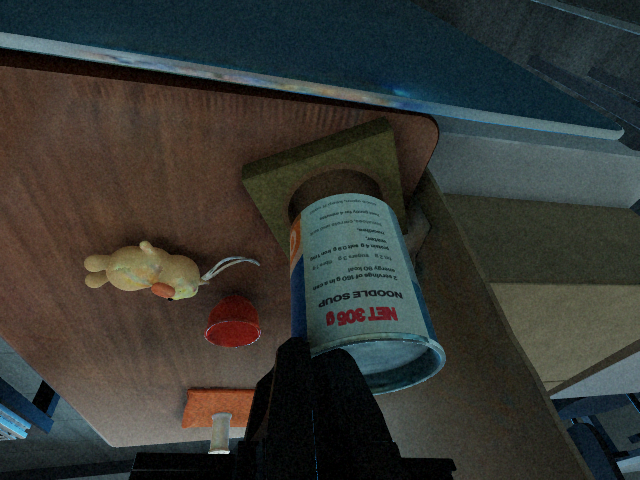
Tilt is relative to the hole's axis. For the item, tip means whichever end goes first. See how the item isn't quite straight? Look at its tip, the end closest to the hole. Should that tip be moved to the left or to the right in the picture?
Left

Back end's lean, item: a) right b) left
b

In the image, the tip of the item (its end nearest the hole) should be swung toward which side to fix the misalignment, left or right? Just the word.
left

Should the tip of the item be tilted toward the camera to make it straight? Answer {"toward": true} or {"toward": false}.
{"toward": false}

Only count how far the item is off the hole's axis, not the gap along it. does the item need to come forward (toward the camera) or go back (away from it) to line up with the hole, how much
back, 6 mm
